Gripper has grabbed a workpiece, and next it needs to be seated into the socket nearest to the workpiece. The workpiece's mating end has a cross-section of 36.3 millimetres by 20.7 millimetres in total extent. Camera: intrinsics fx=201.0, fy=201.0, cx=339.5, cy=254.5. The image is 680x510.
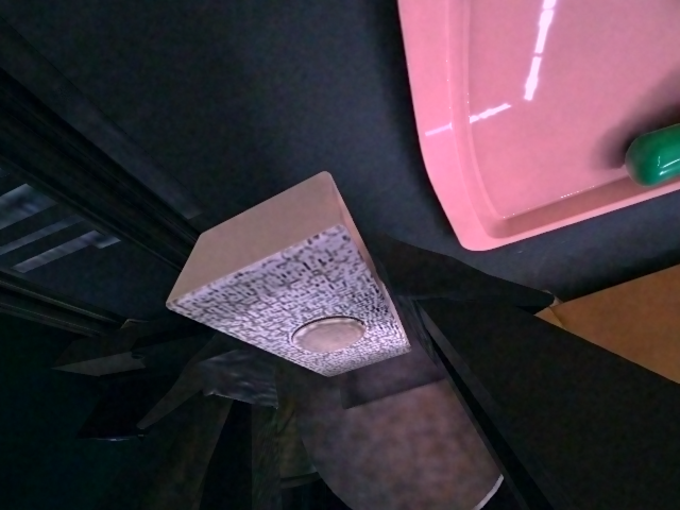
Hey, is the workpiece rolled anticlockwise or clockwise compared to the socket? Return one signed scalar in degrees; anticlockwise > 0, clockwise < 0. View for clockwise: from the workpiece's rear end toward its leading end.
-1

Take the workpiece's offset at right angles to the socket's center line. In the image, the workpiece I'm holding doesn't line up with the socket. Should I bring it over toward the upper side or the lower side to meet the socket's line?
lower

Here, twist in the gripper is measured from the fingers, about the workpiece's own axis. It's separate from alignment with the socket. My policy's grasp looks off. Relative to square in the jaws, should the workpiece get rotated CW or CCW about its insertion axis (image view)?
CCW

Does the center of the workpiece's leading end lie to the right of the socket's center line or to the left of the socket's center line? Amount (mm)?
7 mm left

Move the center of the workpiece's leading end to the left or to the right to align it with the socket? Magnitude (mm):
7 mm right

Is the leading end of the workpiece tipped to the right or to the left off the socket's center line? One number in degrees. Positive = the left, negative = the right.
1

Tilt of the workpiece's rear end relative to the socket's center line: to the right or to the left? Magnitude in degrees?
1 degree right

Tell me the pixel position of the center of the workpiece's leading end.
(362, 339)

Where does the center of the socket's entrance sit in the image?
(381, 359)

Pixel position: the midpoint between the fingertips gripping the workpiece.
(316, 274)

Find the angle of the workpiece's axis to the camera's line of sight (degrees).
24

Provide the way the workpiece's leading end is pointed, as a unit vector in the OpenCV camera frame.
[0.39, 0.61, 0.69]

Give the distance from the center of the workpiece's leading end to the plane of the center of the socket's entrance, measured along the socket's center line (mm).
1

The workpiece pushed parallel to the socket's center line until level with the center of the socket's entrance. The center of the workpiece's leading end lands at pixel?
(363, 340)

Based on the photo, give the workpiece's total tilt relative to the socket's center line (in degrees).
1

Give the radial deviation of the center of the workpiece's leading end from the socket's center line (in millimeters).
11
